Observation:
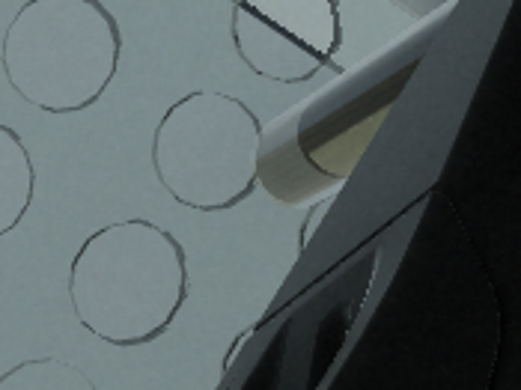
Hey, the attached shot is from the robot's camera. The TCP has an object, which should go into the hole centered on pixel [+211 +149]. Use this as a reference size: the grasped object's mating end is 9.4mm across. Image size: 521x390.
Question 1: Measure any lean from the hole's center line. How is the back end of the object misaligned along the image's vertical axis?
Tilted up
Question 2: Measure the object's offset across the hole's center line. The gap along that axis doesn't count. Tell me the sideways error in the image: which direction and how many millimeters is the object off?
Right, 7 mm
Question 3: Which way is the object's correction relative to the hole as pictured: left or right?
Left
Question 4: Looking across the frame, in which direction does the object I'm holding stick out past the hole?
To the right.
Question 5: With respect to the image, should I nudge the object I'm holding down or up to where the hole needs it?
up
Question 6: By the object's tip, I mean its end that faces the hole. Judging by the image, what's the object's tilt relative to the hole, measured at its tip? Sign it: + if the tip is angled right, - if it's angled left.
-5.5°
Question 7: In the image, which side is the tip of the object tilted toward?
Left
